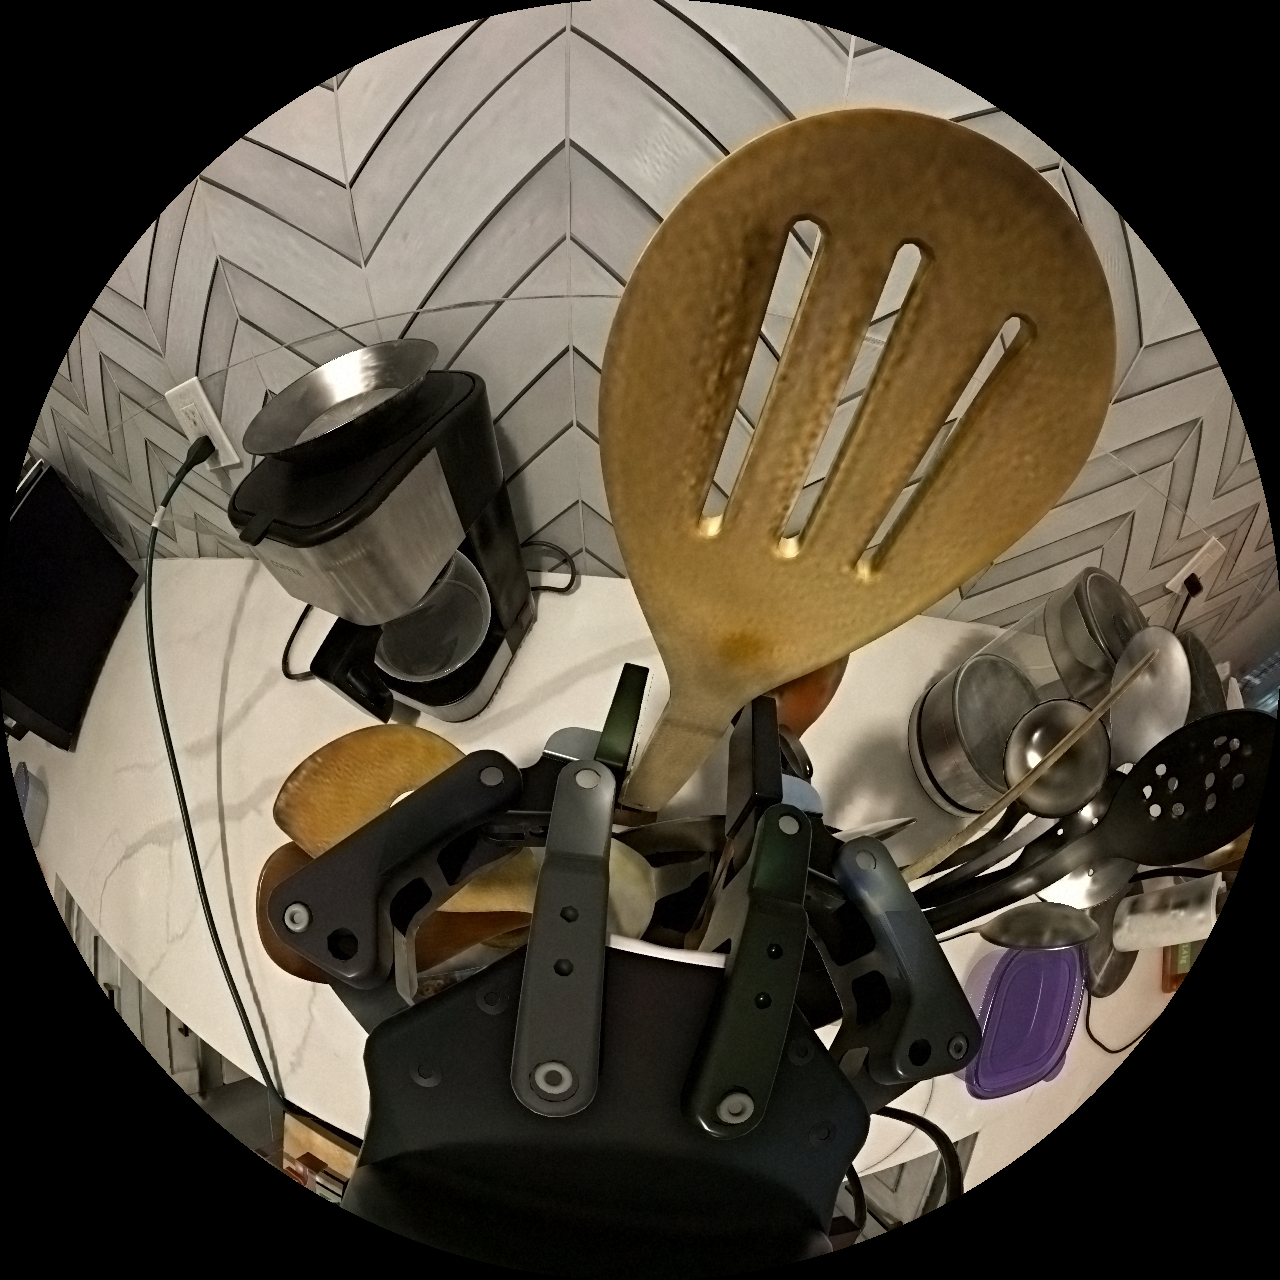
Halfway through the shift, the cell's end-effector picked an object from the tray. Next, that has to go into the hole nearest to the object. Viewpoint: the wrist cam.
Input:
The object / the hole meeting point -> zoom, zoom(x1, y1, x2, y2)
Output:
zoom(570, 750, 710, 890)
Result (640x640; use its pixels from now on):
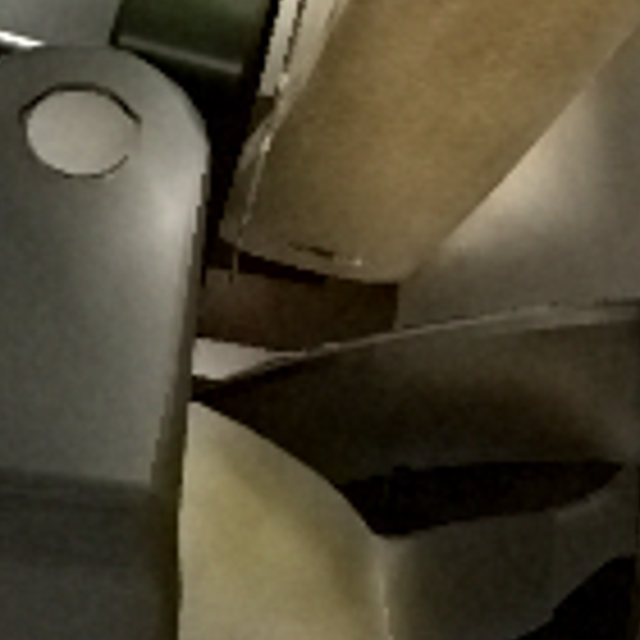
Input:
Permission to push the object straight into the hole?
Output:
No. Swing the object's top 3.4° to the left, pivoting on its leading end. Twist it 4.7° anticlockwise, as seen from its top. Move the object 11 mm to the left and 7 mm toward the top of the picture. Then push it straight in.
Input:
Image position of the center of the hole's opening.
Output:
[230, 237]
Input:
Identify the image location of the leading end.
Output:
[305, 249]
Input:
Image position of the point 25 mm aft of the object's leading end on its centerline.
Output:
[323, 219]
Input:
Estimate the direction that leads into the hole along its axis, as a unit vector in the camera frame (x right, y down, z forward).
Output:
[-0.04, 0.52, 0.86]
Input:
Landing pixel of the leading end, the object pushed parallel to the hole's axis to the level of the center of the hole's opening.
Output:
[299, 279]
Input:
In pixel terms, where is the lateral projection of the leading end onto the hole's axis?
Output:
[230, 203]
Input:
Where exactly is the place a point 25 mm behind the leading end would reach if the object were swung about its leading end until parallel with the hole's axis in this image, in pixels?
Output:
[312, 217]
